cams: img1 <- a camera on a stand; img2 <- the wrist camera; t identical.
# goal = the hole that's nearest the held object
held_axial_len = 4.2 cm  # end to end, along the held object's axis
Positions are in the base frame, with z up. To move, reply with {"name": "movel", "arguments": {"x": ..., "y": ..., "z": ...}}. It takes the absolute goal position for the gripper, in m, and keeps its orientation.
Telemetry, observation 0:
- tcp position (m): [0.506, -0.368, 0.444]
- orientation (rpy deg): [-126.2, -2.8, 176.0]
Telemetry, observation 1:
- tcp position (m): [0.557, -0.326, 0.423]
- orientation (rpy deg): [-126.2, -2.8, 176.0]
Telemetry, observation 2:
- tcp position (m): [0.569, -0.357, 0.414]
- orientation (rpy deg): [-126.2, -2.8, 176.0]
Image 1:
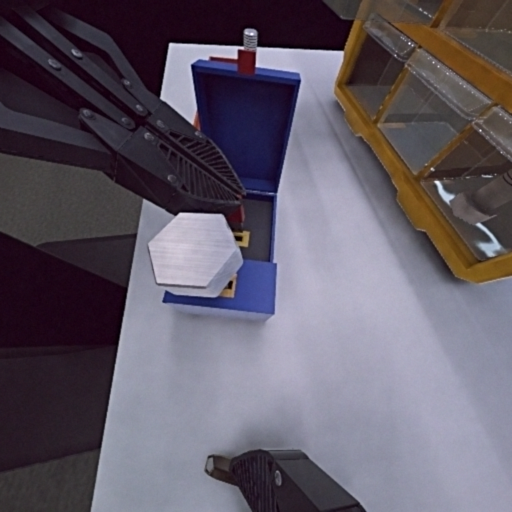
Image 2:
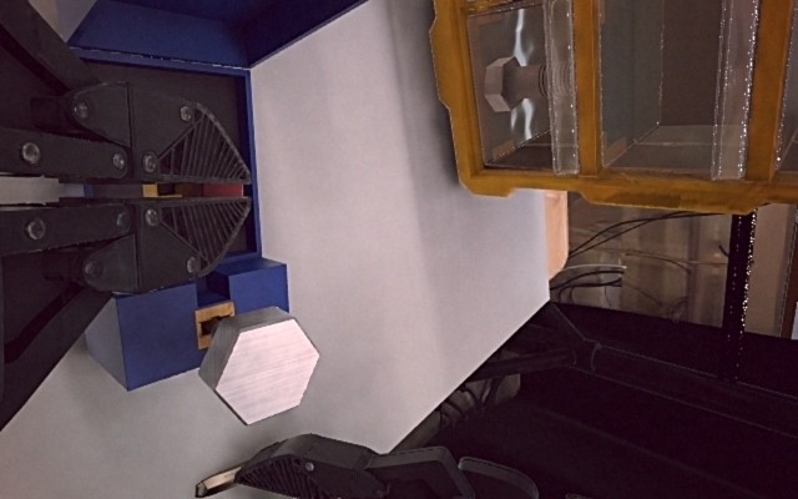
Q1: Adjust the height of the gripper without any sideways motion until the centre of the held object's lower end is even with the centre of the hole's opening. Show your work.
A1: Now at [0.569, -0.357, 0.414]
Move by [0.000, 0.000, -0.012]
x: 0.569 + 0.000 = 0.569
y: -0.357 + 0.000 = -0.357
z: 0.414 - 0.012 = 0.402
Answer: {"name": "movel", "arguments": {"x": 0.569, "y": -0.357, "z": 0.402}}
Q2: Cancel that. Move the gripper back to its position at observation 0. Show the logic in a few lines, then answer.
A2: Now at [0.569, -0.357, 0.414]
Move by [-0.063, -0.011, 0.030]
x: 0.569 - 0.063 = 0.506
y: -0.357 - 0.011 = -0.368
z: 0.414 + 0.030 = 0.444
Answer: {"name": "movel", "arguments": {"x": 0.506, "y": -0.368, "z": 0.444}}
